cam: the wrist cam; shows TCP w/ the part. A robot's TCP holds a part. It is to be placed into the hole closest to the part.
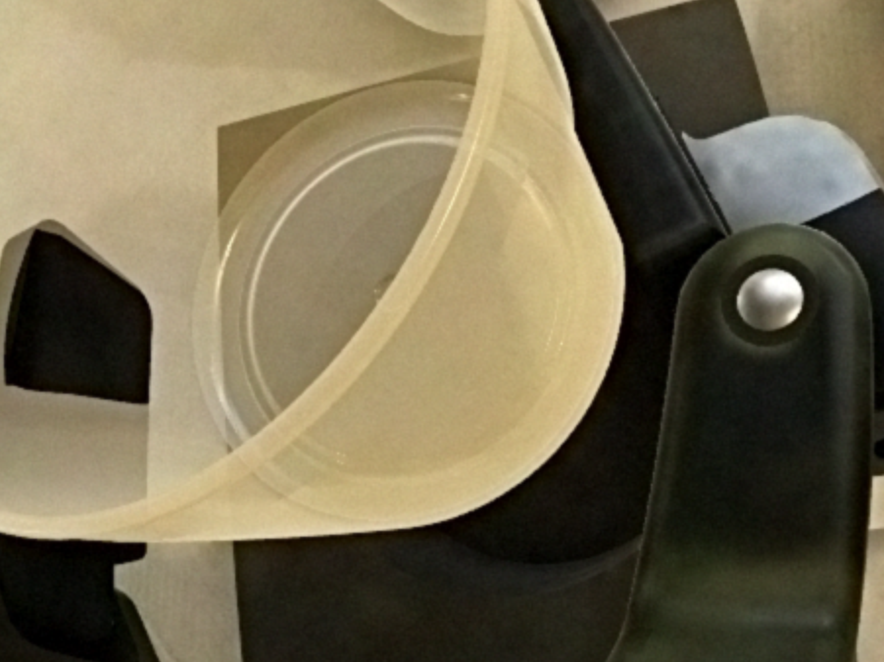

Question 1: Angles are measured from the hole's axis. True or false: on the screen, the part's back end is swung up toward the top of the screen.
True
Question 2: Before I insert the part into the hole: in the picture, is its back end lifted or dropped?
Lifted
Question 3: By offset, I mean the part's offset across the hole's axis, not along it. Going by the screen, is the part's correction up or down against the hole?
The correction is down on the screen.
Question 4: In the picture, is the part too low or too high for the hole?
It's too high in the picture.
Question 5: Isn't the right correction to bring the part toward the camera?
Yes
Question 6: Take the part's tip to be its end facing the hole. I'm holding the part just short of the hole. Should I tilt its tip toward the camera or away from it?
Away from the camera.
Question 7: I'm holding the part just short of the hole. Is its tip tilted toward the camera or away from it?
Toward the camera.
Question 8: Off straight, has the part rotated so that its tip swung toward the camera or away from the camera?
Toward the camera
